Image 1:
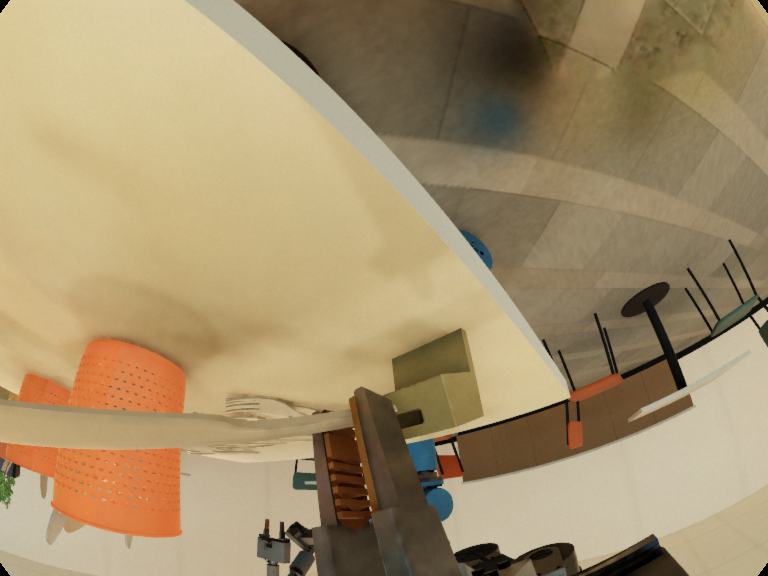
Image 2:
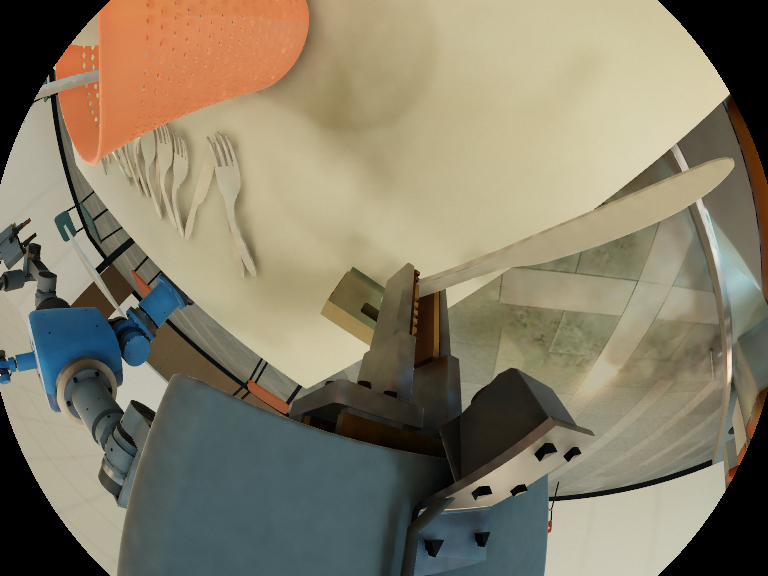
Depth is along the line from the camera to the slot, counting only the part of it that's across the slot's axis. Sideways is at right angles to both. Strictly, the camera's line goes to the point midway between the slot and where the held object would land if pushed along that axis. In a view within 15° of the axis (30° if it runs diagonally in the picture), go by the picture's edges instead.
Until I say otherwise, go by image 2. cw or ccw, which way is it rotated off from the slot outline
ccw
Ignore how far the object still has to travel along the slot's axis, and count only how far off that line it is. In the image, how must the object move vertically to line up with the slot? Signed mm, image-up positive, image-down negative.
-4.4 mm
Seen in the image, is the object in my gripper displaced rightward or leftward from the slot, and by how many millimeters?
Rightward, 2.7 mm
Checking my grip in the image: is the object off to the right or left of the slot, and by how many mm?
Right, 2.7 mm
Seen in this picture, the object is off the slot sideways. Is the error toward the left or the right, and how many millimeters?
Toward the right, 2.7 mm
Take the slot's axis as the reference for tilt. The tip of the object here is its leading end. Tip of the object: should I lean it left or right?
Right.
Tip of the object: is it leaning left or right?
Left.
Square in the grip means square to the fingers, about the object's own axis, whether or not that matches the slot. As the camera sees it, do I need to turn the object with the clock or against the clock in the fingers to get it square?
with
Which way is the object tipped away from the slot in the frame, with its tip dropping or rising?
rising
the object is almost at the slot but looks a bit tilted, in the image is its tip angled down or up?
its tip is angled up.
